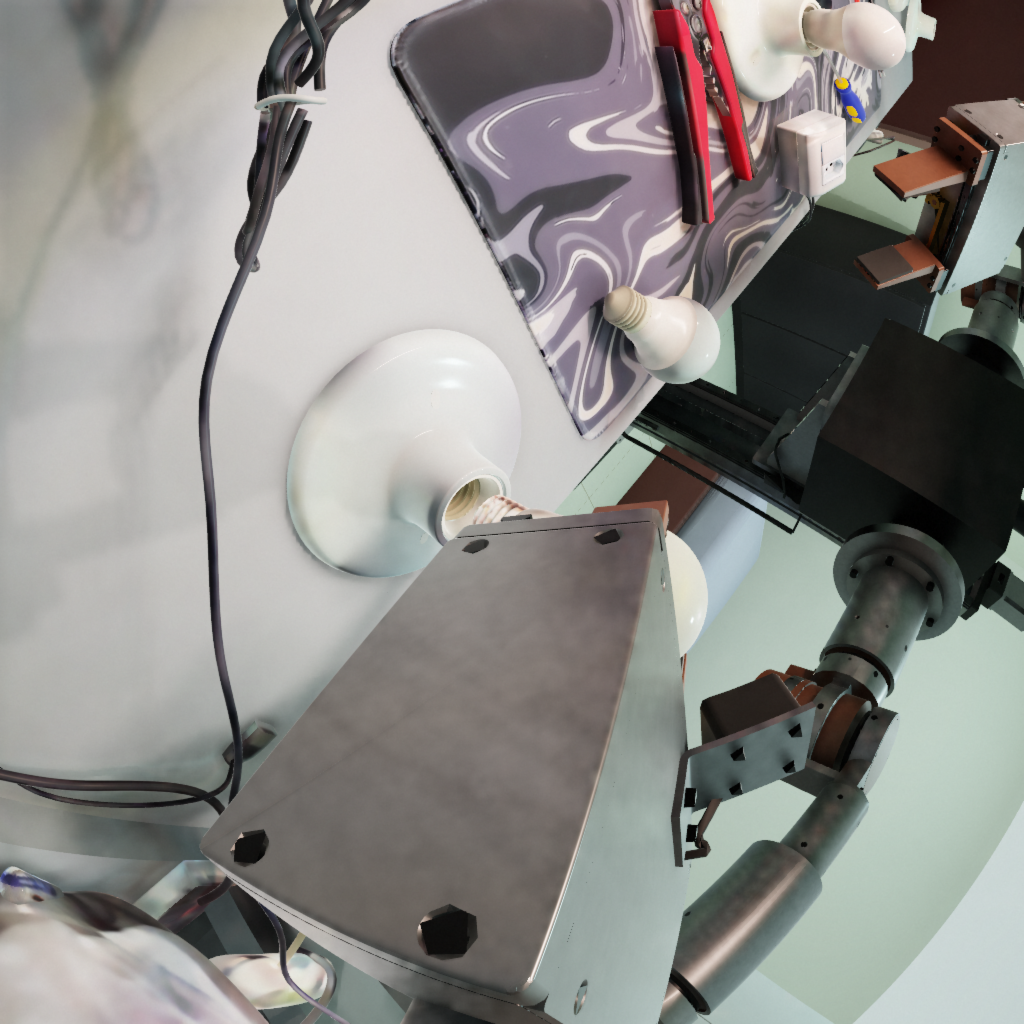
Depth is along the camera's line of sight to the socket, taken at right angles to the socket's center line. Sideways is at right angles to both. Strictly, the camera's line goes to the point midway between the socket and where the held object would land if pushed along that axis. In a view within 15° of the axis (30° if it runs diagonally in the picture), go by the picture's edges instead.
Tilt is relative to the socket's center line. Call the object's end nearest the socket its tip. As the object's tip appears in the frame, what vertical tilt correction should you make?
Tip tilted up
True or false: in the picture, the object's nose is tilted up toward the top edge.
False
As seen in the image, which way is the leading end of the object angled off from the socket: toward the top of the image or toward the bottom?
bottom
